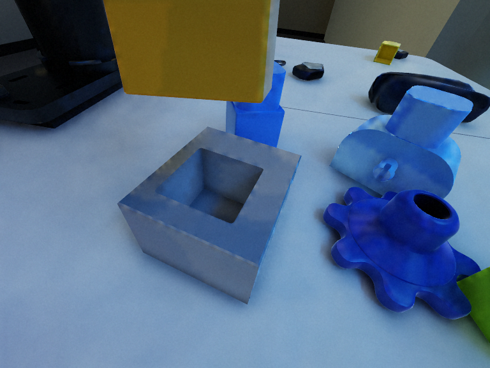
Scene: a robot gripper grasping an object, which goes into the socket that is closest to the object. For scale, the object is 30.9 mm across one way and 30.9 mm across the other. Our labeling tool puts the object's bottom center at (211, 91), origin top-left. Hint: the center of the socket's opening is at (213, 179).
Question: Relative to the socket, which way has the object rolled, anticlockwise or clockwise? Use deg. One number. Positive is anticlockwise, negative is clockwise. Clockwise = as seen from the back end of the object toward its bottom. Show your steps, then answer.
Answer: Across its bottom, its midline runs from (159, 87) to (268, 94)
Matched to the socket, that would run from (165, 86) to (265, 96)
So it's rolled about 12° anticlockwise
Final answer: 12
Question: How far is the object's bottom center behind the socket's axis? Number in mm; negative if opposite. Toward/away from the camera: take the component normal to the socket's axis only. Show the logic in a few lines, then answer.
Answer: Bottom at (211, 91), socket at (213, 179)
Gap along the axis ≈ 34.9 mm
Pushed straight in, it lands at (213, 182)
Its miss has a component of 3.4 px toward the viewer
Scale that way ≈ 1.76 px/mm
Offset = 3.4 / 1.76 = 1.9 mm
Final answer: -1.9
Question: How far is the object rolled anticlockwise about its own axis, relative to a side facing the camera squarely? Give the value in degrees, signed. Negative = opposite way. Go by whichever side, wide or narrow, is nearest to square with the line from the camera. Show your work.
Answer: Across its bottom, its midline runs from (159, 87) to (268, 94)
Square to the camera, that would run from (152, 89) to (266, 92)
So it's rolled about 18° clockwise
Final answer: -18
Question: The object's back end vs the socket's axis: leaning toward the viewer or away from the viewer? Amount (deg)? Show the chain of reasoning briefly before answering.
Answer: Bottom at (211, 91)
10 mm back along its center line: (210, 47)
If it were straight, that would be at (210, 48)
The difference has a component of 2.6 px away from the viewer
At about 1.01 px/mm, that's 2.6 / 1.01 = 2.6 mm
Its back end leans asin(2.6 / 10) = 15° that way, so its bottom points toward the viewer
Final answer: 15° away
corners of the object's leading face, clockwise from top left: (121, 94), (182, 83), (271, 89), (262, 103)
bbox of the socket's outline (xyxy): [153, 147, 264, 224]
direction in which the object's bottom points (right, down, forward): [-0.04, 0.87, 0.50]
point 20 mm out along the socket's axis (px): (212, 135)
